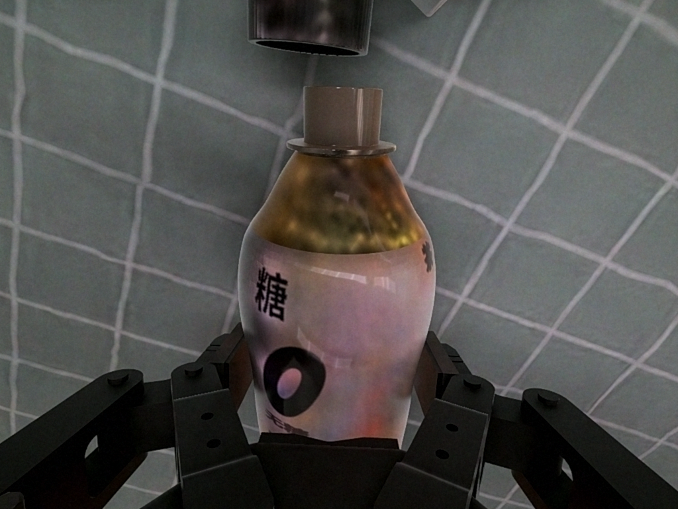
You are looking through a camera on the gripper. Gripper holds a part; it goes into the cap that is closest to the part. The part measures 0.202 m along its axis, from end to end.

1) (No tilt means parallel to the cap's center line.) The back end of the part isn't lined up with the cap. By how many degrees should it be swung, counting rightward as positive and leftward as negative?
-3°
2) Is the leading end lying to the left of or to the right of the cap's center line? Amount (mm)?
10 mm right
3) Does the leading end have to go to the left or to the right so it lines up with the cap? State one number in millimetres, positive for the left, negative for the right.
+10
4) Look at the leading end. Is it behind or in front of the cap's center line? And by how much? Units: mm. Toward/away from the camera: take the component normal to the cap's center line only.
Unclear from this view: probably between 7 mm in front and 5 mm behind. I'd look again from closer, or from another side.
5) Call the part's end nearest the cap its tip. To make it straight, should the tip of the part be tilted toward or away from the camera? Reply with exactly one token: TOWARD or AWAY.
TOWARD
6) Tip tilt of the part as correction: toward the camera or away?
As correction, the tip should be tilted 2° toward the camera.
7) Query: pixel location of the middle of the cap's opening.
(308, 48)
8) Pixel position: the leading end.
(343, 87)
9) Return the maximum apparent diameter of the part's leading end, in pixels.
79
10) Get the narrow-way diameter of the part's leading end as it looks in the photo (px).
2
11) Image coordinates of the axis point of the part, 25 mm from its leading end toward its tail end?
(340, 177)
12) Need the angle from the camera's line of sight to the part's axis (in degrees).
89
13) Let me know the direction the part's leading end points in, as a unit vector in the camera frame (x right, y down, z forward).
[0.03, -0.92, -0.39]
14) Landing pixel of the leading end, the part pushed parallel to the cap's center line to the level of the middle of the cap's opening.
(346, 52)
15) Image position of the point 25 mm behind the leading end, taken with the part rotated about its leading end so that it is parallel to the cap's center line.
(335, 177)
